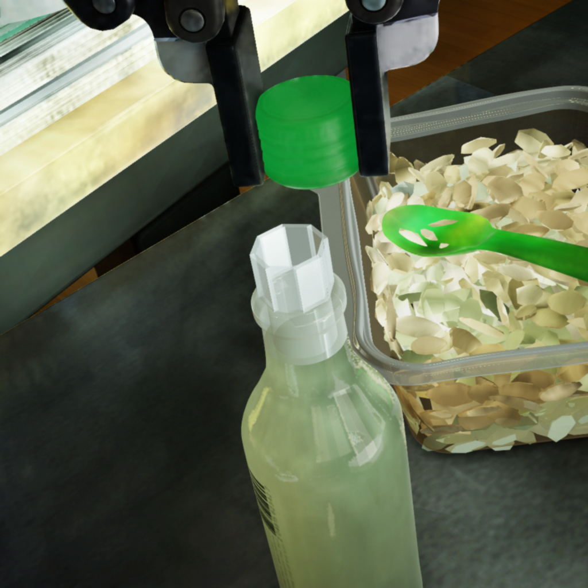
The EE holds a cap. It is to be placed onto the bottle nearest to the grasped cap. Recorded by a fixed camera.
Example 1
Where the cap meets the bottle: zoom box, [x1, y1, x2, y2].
[210, 50, 460, 300]
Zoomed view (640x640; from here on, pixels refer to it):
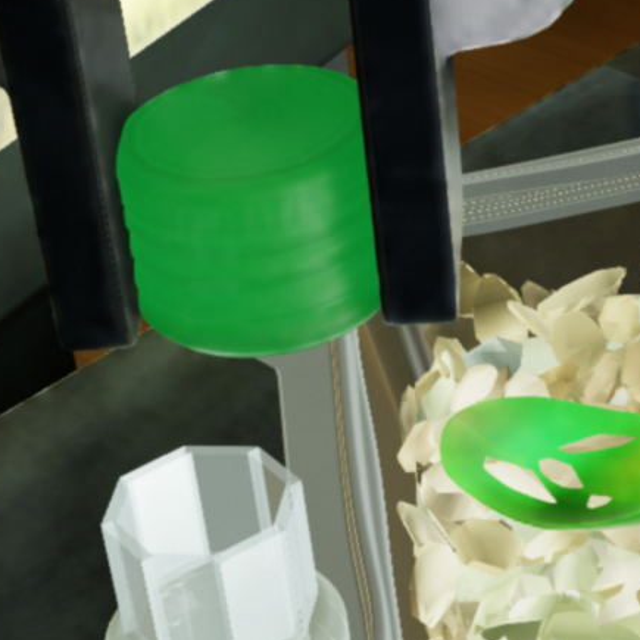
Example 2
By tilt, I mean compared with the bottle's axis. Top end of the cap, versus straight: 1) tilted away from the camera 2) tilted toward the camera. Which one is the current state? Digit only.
1
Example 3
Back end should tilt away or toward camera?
toward
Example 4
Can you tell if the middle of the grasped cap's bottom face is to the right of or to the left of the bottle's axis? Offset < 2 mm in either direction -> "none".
Right
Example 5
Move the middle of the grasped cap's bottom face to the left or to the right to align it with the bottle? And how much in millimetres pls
10 mm left
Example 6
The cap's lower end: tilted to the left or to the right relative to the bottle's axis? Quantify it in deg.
0°
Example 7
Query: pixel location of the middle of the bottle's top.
(201, 503)
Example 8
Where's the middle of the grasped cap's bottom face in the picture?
(273, 293)
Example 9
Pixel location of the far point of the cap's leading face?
(260, 230)
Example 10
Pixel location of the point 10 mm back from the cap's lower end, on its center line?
(257, 199)
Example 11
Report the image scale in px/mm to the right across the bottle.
10.1
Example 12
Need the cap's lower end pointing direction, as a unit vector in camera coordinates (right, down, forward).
[0.15, 0.79, 0.60]
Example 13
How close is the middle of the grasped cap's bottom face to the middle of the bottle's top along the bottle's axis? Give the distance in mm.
23 mm
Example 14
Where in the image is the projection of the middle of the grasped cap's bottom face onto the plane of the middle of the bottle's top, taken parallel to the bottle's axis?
(303, 487)
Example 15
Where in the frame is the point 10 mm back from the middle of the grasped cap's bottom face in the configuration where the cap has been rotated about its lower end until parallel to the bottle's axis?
(259, 201)
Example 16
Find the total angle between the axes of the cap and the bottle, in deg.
3
